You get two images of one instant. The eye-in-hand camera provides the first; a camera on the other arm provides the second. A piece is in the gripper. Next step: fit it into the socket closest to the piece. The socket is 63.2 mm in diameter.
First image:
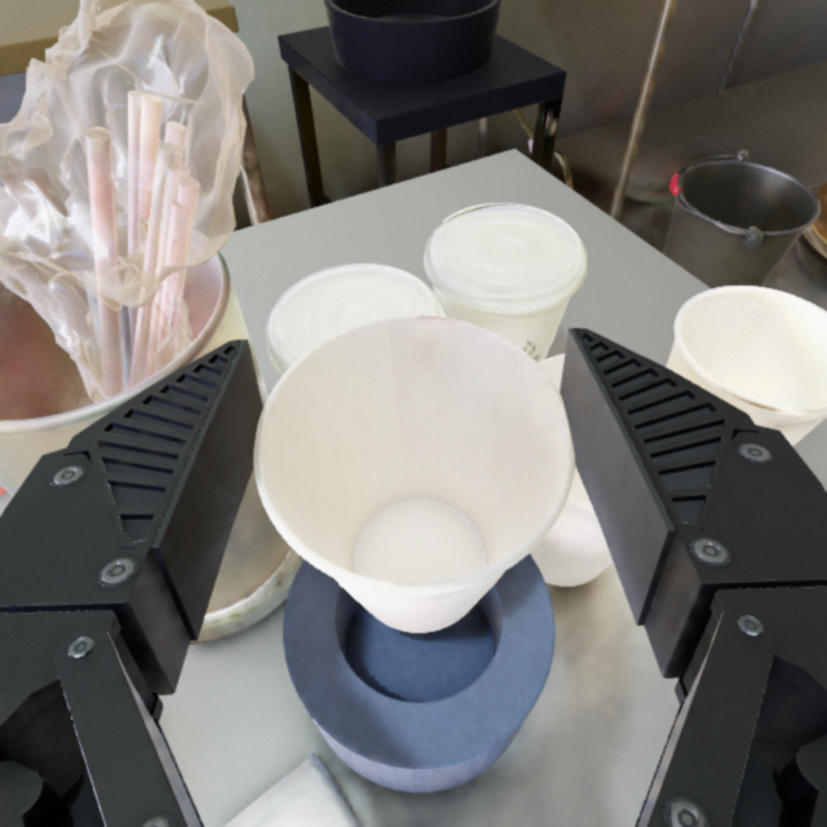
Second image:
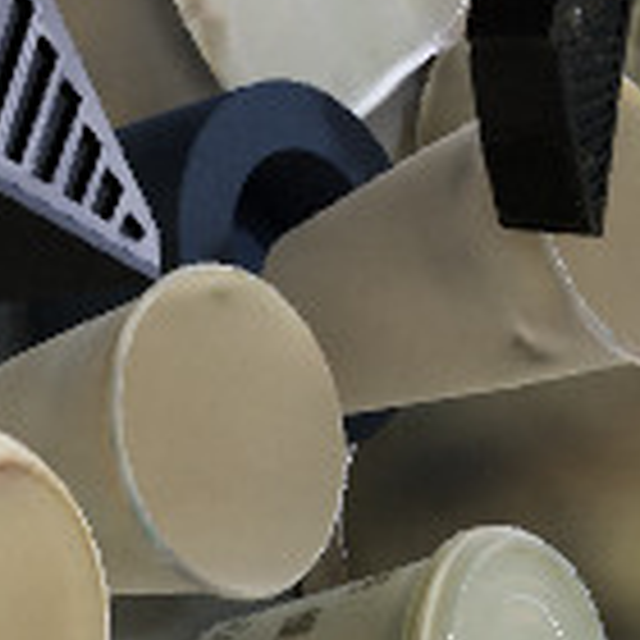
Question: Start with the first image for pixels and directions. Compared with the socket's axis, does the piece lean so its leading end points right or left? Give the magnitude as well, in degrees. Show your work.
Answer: Leading end at (418, 564)
50 mm back along its center line: (417, 512)
If it were straight, that would be at (418, 497)
The difference has a component of 1.6 px left
At about 3.1 px/mm, that's 1.6 / 3.1 = 0.5 mm
Its rear end leans asin(0.5 / 50) = 1° that way, so its leading end points right
Final answer: Right, 1°
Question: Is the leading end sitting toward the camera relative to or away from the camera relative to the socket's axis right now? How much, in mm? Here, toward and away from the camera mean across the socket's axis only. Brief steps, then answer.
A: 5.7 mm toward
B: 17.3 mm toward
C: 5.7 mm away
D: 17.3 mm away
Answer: The first image: leading end at (418, 564), socket at (418, 611)
The second image: leading end at (324, 321), socket at (311, 262)
Let g be the gap along the axis, d the offset away from the first image's camera, and s the offset to the right in the first image
s ≈ 0.2 mm
In the first image it looks 17.8 mm out along the axis: 0.35 g + 0.94 d = 17.8
In the second image it looks -0.2 mm out along the axis: 0.77 g - 0.2 d - 0.61 s = -0.2
Solving: g = 4.4 mm, d = 17.3 mm
Final answer: D
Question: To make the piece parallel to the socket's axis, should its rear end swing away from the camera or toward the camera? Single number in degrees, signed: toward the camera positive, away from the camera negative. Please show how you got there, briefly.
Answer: If it were straight, the piece would be seen about 25° from end-on
It's seen about 19° from end-on
Its rear end leans 25 - 19 = 6° toward the camera, so its leading end points away from the camera
Final answer: -6
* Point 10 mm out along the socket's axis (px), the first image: (418, 601)
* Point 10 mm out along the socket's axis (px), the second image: (338, 254)
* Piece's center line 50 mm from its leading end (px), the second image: (469, 267)
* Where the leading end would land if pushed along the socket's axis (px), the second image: (312, 324)
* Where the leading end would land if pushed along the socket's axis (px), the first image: (419, 568)
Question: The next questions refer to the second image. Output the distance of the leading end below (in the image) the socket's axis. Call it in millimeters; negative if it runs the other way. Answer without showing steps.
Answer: 16.5
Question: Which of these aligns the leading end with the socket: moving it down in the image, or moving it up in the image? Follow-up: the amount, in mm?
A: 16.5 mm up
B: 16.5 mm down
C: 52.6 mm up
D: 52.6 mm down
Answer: A
